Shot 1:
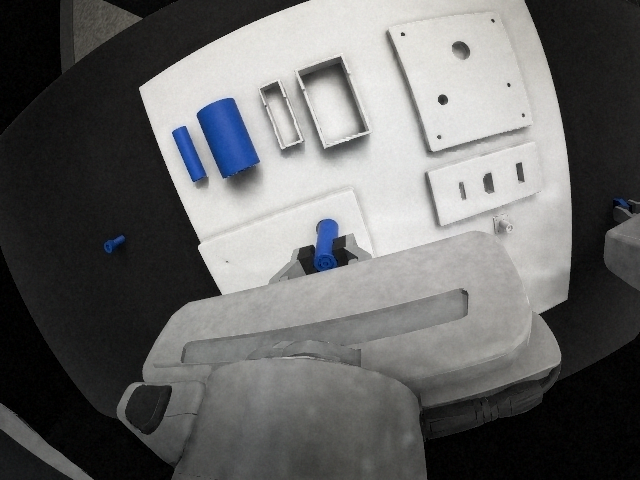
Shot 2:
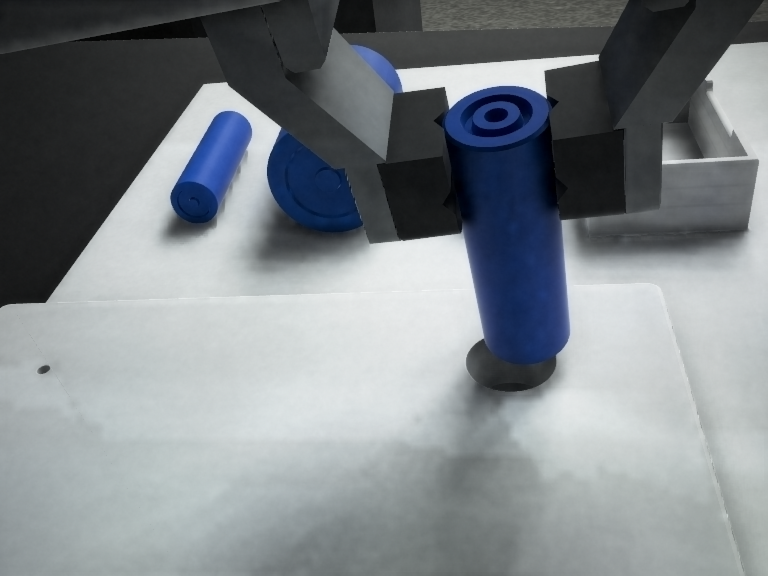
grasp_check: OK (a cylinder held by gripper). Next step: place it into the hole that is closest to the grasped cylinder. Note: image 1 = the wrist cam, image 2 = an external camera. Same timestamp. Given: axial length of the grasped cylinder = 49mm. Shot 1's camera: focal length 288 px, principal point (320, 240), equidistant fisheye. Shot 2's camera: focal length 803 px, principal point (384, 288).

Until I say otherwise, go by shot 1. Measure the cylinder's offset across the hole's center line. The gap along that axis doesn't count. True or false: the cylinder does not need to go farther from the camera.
False
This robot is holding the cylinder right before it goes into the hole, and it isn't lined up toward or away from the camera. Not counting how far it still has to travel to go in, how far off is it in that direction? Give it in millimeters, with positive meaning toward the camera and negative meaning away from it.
+3.4 mm
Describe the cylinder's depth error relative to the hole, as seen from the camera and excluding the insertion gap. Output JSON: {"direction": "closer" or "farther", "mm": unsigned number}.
{"direction": "closer", "mm": 3.4}
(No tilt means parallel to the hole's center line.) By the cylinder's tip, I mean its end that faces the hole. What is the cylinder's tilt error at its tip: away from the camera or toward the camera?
The tip is off by 11° toward the camera.
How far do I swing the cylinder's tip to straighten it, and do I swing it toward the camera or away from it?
11°, away from the camera
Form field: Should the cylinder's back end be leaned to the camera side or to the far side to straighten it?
The back end should be leaned 11° to the camera side.
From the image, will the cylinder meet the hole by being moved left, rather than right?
Yes
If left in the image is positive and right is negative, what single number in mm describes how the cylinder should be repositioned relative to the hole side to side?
+2.0 mm
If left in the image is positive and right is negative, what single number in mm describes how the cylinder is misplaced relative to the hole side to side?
-2.0 mm
